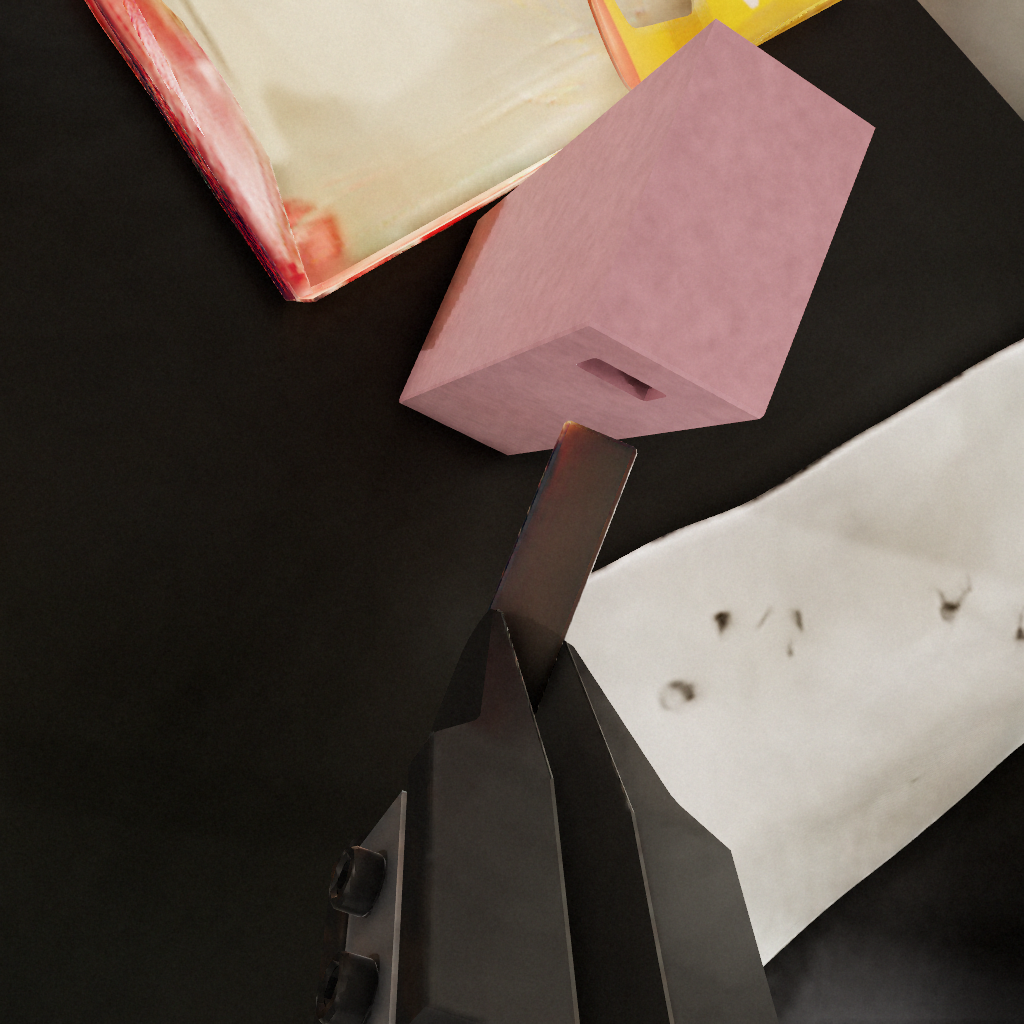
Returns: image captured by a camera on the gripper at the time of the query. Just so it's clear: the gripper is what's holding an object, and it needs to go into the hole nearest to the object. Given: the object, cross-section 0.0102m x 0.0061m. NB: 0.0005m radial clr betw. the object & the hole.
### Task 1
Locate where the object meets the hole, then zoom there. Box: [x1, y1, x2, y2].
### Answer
[360, 280, 830, 750]
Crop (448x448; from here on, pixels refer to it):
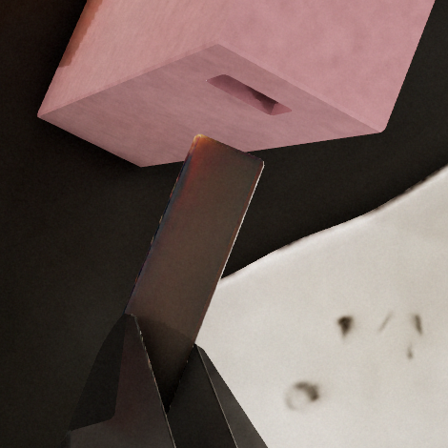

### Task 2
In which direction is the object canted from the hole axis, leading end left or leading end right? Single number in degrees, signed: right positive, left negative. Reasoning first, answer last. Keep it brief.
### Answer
Leading end at [228, 151]
20 mm back along its center line: [175, 284]
If it were straight, that would be at [173, 286]
The difference has a component of 1.2 px right
At about 7.51 px/mm, that's 1.2 / 7.51 = 0.2 mm
Its rear end leans asin(0.2 / 20) = 1° that way, so its leading end points left
Final answer: -1

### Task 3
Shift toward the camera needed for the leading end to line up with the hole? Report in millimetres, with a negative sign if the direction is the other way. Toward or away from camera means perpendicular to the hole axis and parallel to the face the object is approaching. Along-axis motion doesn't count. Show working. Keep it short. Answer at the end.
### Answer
Leading end at [228, 151], hole at [248, 95]
Gap along the axis ≈ 7.5 mm
Pushed straight in, it lands at [248, 102]
Its miss has a component of 6.6 px away from the camera
Scale that way ≈ 2.08 px/mm
Offset = 6.6 / 2.08 = 3.2 mm
Final answer: 3.2

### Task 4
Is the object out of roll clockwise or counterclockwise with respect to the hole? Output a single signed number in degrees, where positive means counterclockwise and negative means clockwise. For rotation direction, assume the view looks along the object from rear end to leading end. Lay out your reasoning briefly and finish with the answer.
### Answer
Across its leading end, its midline runs from [194, 137] to [262, 165]
Matched to the hole, that would run from [197, 134] to [258, 168]
So it's rolled about 19° counterclockwise
Final answer: 19

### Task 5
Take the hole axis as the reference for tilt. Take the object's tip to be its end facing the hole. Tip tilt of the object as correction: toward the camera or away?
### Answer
As correction, the tip should be tilted 7° toward the camera.

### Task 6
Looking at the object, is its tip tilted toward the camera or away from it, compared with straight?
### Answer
away

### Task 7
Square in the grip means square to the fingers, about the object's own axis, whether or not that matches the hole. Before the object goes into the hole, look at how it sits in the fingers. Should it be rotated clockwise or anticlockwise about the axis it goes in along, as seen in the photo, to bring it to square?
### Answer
It should be rotated clockwise.

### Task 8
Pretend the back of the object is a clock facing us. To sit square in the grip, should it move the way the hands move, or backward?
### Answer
It should move the way the hands move, 19°.

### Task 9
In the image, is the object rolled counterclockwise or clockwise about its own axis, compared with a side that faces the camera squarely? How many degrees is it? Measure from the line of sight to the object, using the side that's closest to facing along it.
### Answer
clockwise, 3°
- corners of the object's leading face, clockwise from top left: [197, 130], [267, 159], [258, 171], [191, 144]
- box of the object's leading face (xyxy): [191, 130, 267, 171]
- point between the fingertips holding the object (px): [148, 329]
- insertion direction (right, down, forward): [0.38, -0.91, 0.13]
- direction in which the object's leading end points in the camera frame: [0.37, -0.90, 0.25]
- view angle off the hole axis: 74°
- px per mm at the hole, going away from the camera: 2.1
